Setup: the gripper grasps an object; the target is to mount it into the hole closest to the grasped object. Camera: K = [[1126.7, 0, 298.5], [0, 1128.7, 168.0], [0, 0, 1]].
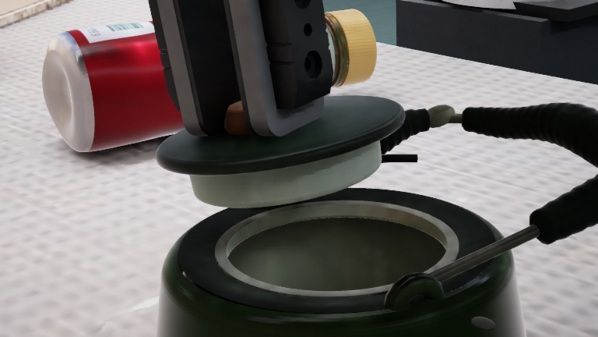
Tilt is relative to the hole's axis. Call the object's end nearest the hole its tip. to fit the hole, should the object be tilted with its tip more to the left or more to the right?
left
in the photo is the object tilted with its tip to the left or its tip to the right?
right
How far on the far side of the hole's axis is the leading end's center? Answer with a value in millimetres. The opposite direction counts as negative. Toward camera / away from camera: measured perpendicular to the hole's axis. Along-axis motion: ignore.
8.5
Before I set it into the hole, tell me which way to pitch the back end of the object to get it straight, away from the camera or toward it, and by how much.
Toward the camera by 4.5°
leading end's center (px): x=288, y=178
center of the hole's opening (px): x=336, y=242
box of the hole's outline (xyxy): [226, 203, 447, 289]
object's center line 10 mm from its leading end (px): x=281, y=139
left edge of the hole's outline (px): x=225, y=247
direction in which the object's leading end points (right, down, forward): [0.17, 0.95, 0.25]
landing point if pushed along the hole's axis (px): x=290, y=231
